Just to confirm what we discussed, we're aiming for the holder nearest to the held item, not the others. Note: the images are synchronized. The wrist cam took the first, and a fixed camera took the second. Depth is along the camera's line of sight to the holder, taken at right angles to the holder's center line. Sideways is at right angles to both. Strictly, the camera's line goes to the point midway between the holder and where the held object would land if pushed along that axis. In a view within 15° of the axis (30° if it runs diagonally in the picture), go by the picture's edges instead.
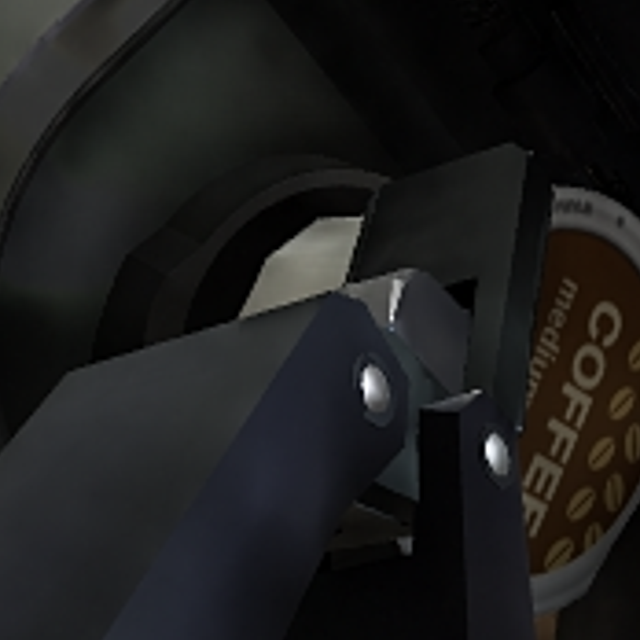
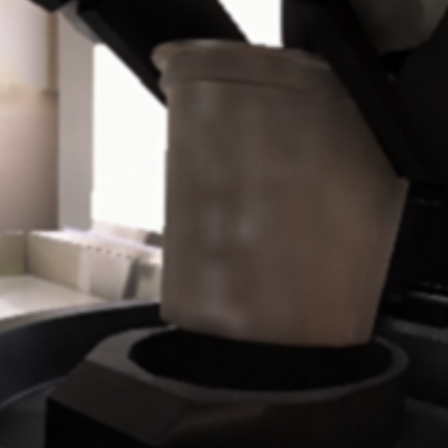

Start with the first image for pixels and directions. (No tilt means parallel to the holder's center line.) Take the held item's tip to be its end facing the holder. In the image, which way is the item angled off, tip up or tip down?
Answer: Tip down
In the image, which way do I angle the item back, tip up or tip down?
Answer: Tip up
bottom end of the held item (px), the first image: [340, 342]
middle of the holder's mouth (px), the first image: [326, 338]
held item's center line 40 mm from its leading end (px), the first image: [526, 395]
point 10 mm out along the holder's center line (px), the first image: [360, 358]
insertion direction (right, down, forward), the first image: [-0.56, -0.22, 0.80]
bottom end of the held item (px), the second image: [268, 330]
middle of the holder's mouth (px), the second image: [267, 353]
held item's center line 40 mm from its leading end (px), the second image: [300, 111]
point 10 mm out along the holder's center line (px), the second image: [269, 298]
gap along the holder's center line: 4.1 mm
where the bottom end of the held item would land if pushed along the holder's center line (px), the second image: [267, 352]
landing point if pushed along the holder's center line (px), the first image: [326, 334]
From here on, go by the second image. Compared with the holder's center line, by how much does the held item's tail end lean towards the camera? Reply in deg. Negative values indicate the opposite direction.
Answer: -6
